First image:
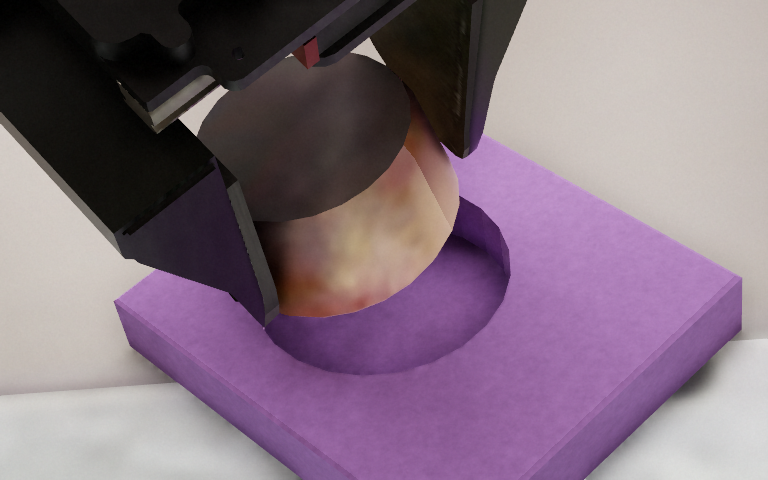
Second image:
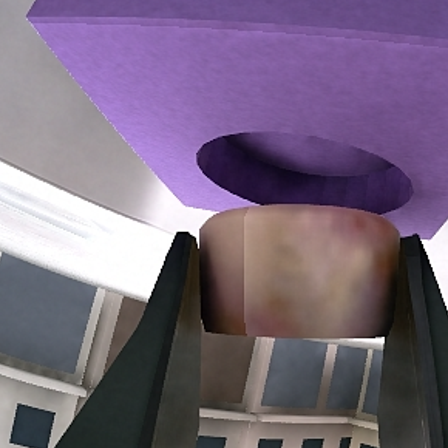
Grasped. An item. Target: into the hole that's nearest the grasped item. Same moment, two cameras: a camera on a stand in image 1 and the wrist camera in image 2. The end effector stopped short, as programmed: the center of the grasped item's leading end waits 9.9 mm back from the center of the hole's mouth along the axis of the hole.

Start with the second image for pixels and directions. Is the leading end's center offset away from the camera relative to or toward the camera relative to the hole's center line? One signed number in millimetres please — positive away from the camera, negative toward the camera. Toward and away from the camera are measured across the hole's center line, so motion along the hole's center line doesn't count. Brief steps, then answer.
The second image: leading end at [299, 229], hole at [302, 183]
The first image: leading end at [340, 222], hole at [380, 274]
Let g be the gap along the axis, d the offset away from the second image's camera, and s the offset to the right in the second image
s ≈ 1.4 mm
In the second image it looks 12.9 mm out along the axis: 0.94 g + 0.35 d = 12.9
In the first image it looks -6.5 mm across the axis (right is positive): -0.5 d - 0.87 s = -6.5
Solving: g = 9.8 mm, d = 10.6 mm
=> +10.6
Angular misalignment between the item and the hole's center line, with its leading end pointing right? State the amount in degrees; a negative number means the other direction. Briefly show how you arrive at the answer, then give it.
Leading end at [299, 229]
30 mm back along its center line: [295, 337]
If it were straight, that would be at [279, 335]
The difference has a component of 16.5 px right
At about 3.79 px/mm, that's 16.5 / 3.79 = 4.4 mm
Its tail end leans asin(4.4 / 30) = 8° that way, so its leading end points left
=> -8
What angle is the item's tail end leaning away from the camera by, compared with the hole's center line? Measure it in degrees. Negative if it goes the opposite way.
+1
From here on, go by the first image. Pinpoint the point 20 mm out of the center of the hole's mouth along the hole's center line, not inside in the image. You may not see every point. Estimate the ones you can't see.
[367, 210]
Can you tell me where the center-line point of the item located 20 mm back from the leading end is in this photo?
[314, 164]
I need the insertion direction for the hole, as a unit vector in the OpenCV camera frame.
[0.13, 0.69, 0.71]
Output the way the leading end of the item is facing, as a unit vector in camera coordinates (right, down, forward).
[0.26, 0.62, 0.74]
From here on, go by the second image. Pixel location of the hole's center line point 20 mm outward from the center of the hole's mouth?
[289, 256]
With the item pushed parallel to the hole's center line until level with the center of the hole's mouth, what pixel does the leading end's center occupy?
[305, 197]
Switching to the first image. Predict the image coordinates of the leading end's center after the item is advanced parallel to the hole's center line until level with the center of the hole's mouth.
[346, 253]
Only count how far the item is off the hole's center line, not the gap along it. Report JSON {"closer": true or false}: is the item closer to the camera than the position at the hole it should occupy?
{"closer": false}
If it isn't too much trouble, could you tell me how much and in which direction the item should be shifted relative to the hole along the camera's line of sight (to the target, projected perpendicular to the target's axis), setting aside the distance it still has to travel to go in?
8.5 mm toward the camera
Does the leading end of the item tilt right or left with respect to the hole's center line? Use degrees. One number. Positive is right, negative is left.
+8
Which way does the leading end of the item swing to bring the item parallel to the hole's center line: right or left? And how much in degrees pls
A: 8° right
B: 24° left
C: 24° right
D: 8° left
D
